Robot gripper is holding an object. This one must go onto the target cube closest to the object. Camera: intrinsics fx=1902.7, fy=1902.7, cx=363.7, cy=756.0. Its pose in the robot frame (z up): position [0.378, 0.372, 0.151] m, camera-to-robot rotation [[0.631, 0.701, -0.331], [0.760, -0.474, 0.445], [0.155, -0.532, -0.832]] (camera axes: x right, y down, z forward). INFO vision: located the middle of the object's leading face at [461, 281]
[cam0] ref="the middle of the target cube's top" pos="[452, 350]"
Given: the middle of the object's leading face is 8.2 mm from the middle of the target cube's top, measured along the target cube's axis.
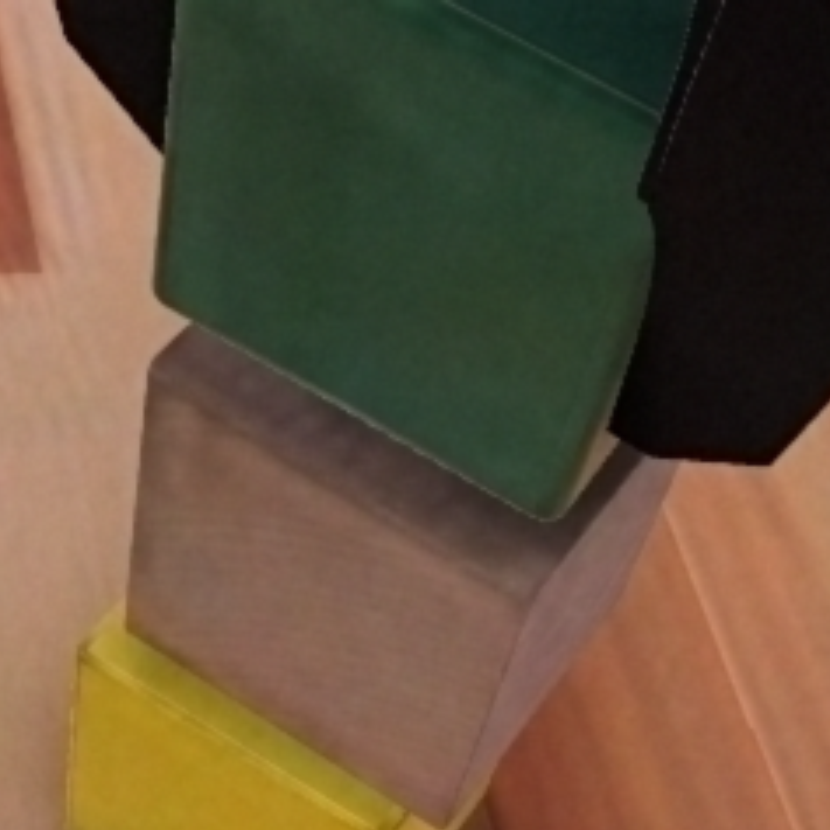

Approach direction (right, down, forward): [-0.15, 0.53, 0.83]
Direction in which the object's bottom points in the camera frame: [-0.16, 0.52, 0.84]
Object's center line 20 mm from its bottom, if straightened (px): [534, 8]
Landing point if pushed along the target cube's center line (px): [436, 373]
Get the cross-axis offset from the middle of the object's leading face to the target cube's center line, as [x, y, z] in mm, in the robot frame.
[-1.0, 2.3, 0.0]
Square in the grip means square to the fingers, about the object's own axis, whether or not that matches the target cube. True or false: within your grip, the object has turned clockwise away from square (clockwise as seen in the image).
False
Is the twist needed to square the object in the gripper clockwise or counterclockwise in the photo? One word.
clockwise
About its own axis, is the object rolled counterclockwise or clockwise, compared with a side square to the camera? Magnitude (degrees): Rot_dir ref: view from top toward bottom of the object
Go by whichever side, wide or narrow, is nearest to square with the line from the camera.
Clockwise, 18.6 degrees
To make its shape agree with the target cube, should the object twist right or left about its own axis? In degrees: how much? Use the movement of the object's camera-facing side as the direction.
Left, 1.9 degrees
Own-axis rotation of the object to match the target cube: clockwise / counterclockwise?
Clockwise
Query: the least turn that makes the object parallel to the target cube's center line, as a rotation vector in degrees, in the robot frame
[0, -1, 0]
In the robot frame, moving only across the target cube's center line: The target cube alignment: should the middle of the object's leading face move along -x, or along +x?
-x
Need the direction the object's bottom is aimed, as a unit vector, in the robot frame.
[-0.01, 0.01, -1.00]
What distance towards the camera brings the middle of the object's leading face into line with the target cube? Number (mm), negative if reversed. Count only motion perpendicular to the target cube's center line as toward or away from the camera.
-2.4
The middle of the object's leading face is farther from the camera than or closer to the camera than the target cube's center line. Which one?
Closer
